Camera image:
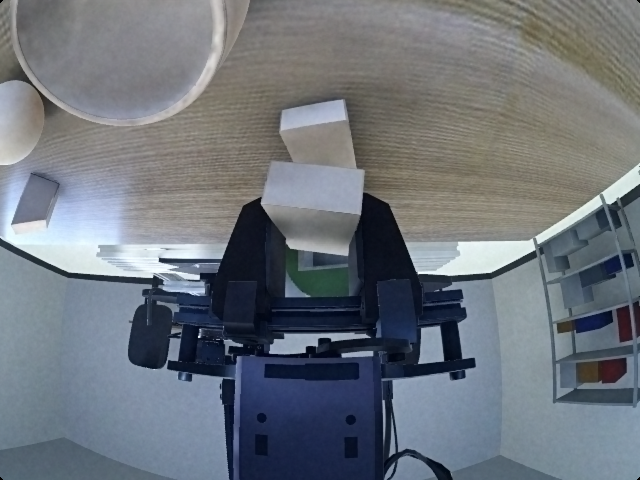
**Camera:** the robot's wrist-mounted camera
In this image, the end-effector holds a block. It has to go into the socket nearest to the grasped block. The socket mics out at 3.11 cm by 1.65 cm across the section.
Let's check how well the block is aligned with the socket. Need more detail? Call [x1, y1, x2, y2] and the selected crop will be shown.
[230, 130, 400, 300]
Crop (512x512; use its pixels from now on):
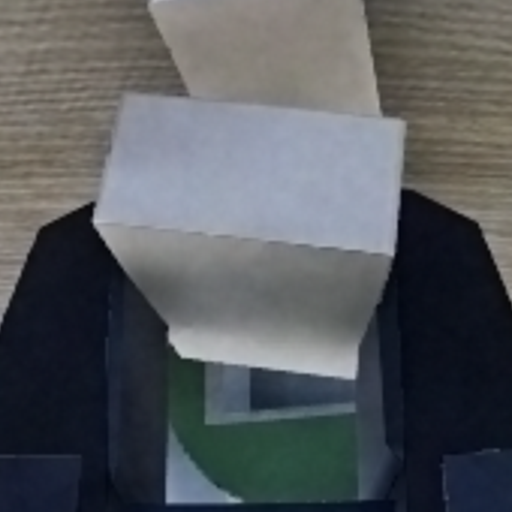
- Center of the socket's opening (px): (302, 364)
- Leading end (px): (274, 325)
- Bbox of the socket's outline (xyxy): [223, 315, 387, 413]
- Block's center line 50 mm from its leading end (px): (254, 207)
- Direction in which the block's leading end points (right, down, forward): [0.05, 0.25, 0.97]
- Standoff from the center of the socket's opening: 21 mm
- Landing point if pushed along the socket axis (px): (300, 365)

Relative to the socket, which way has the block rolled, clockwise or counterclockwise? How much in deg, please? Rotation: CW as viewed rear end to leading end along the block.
Clockwise, 10 degrees

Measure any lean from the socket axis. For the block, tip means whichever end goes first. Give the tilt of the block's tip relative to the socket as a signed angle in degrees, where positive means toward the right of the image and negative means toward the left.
-11°

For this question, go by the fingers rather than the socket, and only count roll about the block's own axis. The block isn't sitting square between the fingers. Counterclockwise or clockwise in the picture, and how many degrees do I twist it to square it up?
Counterclockwise, 9°

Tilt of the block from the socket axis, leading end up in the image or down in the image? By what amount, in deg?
Up, 7 degrees

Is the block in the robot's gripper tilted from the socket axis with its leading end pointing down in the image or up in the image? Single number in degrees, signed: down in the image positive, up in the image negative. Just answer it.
-7
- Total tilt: 13 degrees
